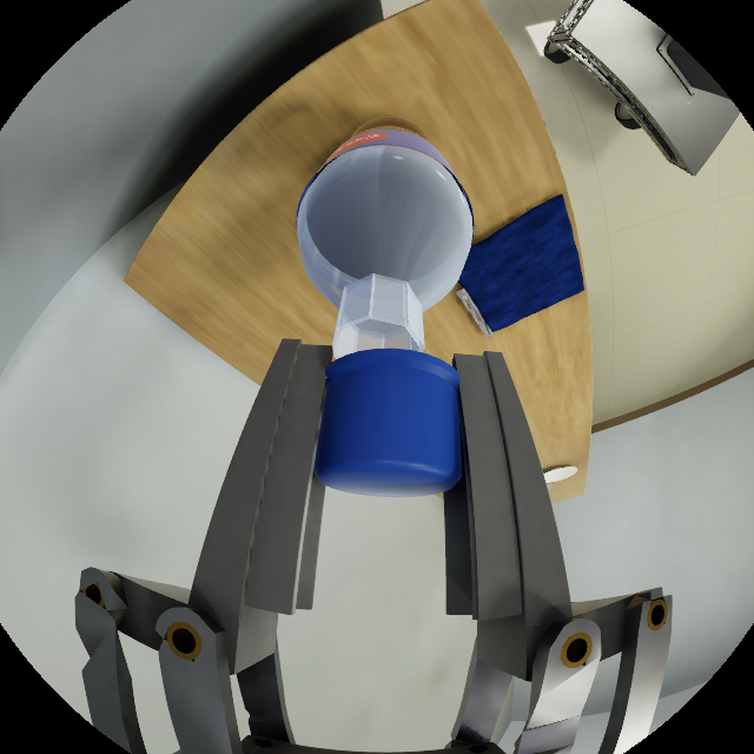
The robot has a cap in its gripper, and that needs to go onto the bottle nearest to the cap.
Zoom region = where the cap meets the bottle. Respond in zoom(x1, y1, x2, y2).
zoom(230, 200, 560, 530)
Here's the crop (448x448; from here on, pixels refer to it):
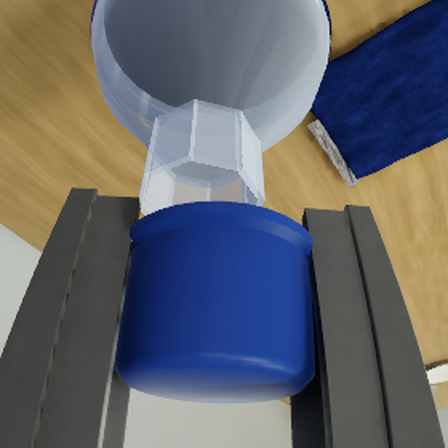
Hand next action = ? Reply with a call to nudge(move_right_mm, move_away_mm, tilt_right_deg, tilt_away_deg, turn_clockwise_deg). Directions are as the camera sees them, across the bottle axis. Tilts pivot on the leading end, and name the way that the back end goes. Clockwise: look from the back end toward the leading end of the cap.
nudge(-4.3, 7.0, 0, -6, 0)
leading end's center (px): [218, 258]
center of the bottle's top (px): [199, 203]
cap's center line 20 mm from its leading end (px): [214, 371]
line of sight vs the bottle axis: 48.1°
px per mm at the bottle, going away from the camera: 3.1
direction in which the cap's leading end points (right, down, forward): [0.05, -0.86, 0.51]
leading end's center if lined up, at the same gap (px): [194, 278]
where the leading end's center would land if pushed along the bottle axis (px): [220, 181]
